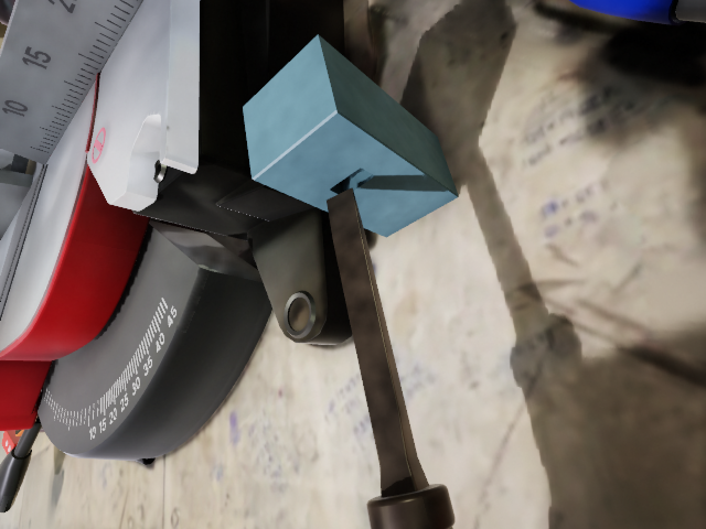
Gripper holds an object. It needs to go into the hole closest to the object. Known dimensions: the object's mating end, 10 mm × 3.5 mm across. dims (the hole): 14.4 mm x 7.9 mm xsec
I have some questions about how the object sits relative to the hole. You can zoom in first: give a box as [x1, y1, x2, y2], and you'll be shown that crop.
[240, 110, 410, 280]
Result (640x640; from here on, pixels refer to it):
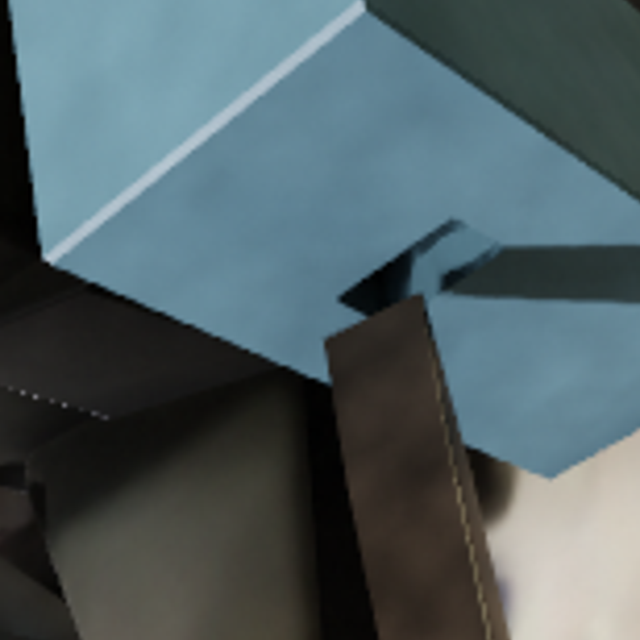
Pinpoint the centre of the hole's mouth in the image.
[420, 274]
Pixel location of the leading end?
[372, 317]
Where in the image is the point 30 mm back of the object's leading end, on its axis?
[441, 627]
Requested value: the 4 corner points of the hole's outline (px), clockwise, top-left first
[333, 299], [453, 216], [508, 248], [390, 327]
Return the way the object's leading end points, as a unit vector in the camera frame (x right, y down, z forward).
[-0.20, -0.89, 0.40]
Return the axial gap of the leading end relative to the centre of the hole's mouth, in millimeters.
5 mm
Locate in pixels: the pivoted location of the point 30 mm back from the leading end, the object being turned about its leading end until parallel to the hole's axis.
[442, 625]
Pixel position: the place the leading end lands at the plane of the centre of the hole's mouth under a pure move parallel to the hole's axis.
[361, 267]
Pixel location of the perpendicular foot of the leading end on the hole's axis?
[432, 322]
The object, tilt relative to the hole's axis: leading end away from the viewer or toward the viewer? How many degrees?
Toward, 1°
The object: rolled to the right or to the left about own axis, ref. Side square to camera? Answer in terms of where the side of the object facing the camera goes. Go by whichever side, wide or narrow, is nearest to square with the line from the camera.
Left
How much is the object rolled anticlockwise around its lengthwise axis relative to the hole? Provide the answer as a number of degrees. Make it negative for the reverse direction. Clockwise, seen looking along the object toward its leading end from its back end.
-12
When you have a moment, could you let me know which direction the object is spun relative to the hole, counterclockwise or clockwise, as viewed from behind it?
Clockwise
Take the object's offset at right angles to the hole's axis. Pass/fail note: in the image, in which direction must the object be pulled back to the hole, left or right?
Right
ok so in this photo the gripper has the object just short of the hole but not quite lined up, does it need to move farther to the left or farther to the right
farther to the right
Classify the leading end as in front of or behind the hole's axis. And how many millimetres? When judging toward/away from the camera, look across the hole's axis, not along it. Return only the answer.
In front, 3 mm
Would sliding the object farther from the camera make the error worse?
No
